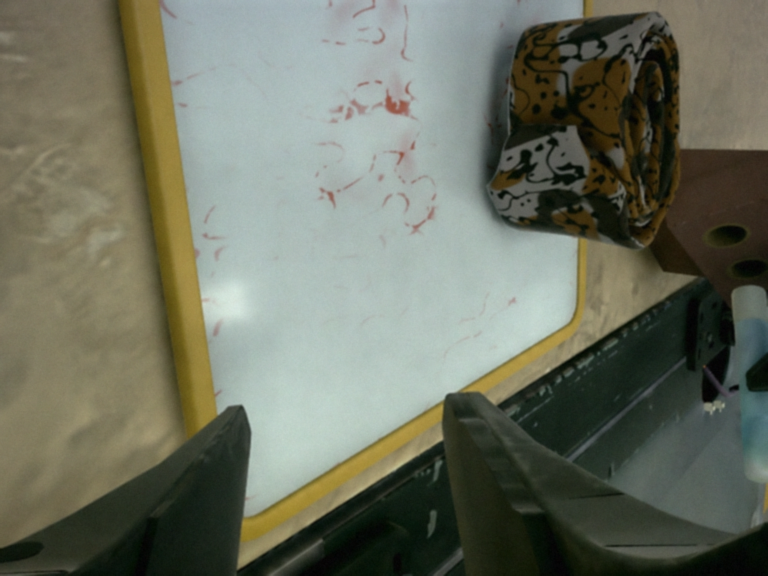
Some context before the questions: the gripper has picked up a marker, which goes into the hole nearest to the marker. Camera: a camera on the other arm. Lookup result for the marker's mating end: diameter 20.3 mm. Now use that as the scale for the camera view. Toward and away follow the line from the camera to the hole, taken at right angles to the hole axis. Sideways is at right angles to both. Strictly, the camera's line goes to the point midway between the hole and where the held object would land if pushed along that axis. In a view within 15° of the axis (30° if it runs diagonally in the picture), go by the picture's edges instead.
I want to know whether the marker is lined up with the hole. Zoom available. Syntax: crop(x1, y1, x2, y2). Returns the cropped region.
crop(598, 230, 768, 400)
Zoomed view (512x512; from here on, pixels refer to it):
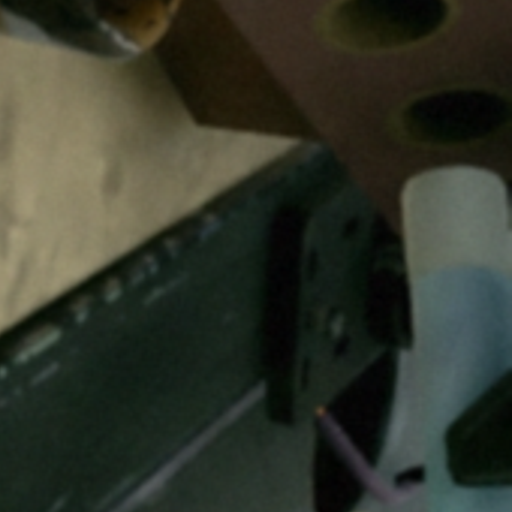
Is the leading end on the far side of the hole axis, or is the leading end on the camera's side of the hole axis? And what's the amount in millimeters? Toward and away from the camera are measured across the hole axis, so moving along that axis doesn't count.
2 mm to the camera's side
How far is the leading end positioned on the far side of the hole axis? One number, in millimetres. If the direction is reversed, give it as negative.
-2
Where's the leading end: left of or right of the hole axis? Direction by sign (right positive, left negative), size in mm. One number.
-2
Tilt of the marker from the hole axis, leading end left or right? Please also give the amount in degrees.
4° right
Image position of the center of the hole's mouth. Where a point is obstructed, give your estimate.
(453, 117)
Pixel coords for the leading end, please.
(453, 186)
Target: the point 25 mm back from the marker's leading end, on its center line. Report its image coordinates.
(461, 285)
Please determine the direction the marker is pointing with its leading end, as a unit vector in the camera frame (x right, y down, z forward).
[0.18, -0.86, 0.48]
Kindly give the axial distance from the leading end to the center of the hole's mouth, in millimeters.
19
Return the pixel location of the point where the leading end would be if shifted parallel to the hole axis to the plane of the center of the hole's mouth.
(440, 115)
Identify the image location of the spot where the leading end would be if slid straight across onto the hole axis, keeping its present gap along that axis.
(466, 188)
